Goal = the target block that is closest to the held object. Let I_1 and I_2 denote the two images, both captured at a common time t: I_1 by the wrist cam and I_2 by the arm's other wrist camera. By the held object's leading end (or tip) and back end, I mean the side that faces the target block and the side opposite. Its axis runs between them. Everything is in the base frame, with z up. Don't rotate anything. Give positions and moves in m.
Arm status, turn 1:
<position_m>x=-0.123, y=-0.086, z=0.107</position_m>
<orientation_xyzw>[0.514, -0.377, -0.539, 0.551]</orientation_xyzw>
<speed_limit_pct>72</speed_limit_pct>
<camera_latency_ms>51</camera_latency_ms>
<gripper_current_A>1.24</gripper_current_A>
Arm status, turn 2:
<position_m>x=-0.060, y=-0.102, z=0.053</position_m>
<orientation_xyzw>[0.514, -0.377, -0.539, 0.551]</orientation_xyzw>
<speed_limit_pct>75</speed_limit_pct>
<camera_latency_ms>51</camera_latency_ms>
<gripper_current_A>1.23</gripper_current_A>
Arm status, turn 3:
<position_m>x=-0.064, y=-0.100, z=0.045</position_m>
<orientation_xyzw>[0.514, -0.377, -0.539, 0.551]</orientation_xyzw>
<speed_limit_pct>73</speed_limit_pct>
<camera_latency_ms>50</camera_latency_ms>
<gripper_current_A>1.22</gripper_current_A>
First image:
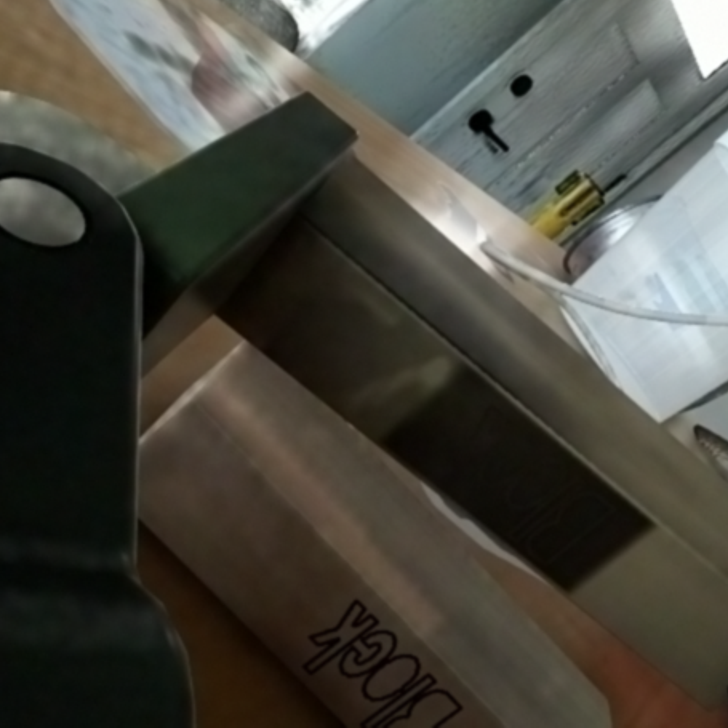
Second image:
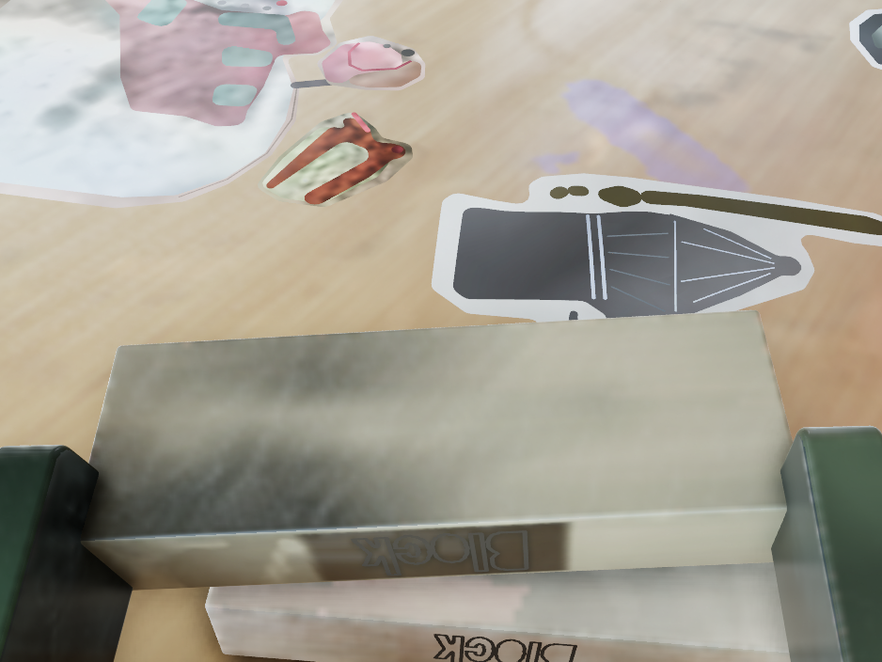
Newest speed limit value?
73%

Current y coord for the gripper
-0.100

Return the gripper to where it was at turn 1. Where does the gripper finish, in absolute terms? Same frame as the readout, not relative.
x=-0.123, y=-0.086, z=0.107

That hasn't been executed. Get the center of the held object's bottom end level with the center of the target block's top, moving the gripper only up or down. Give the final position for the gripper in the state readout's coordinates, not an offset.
x=-0.064, y=-0.100, z=0.030

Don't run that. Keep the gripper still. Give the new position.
x=-0.064, y=-0.100, z=0.045
